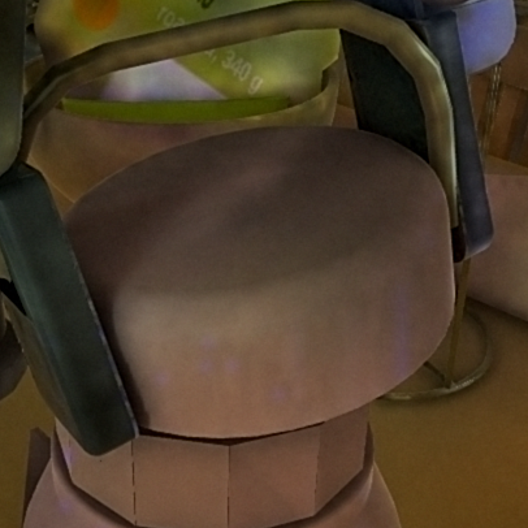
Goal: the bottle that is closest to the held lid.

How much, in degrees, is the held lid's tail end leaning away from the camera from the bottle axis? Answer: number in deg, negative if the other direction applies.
-3
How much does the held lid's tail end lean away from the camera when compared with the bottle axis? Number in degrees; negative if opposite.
-3
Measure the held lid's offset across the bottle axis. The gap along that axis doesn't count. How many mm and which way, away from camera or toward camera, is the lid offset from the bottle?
3.4 mm toward the camera.
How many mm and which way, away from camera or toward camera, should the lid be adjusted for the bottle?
3.4 mm away from the camera.
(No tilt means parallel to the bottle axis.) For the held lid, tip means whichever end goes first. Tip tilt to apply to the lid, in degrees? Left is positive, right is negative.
+11°
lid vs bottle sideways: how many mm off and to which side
7.1 mm, right
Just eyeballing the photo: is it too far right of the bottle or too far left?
It's too far right.
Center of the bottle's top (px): [213, 340]
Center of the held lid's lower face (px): [258, 309]
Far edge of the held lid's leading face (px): [254, 221]
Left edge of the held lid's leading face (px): [74, 336]
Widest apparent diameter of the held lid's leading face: 387 px
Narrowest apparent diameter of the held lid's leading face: 214 px
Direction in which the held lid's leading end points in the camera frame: [0.19, 0.86, 0.48]
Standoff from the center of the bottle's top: 8.1 mm
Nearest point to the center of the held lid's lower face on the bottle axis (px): [213, 297]
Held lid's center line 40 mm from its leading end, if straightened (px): [266, 55]
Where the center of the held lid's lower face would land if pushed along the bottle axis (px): [256, 352]
